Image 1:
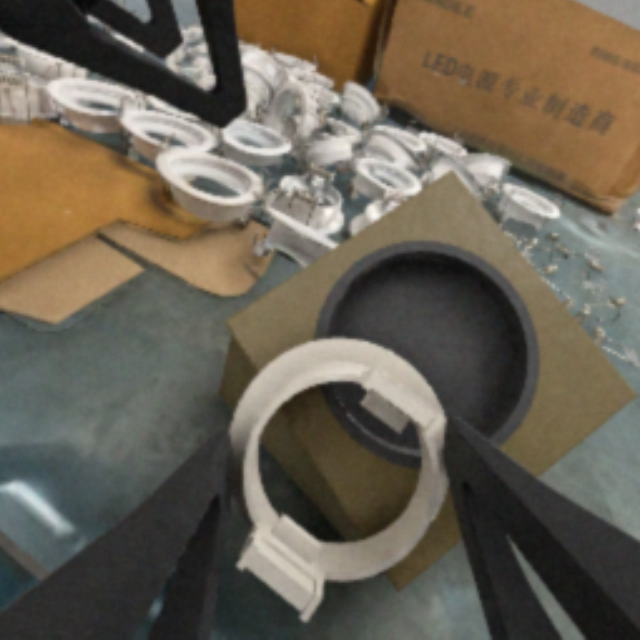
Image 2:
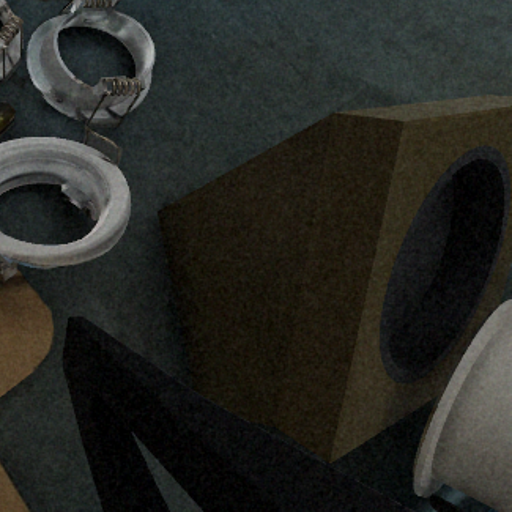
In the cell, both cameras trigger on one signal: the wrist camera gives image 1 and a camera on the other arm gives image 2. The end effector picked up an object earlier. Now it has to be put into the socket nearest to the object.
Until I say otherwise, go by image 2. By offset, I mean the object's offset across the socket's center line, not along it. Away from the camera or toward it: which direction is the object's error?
Away from the camera.
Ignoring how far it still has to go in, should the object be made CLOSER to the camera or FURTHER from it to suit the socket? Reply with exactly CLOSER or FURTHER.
CLOSER
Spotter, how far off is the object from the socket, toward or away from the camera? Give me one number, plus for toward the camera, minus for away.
-22 mm
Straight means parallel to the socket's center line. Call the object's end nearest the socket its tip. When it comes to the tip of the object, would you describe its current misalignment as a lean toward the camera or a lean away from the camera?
Toward
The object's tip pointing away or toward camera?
toward
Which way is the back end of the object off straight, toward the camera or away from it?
Away from the camera, by 4.2°.
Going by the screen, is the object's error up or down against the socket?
The error is down on the screen.
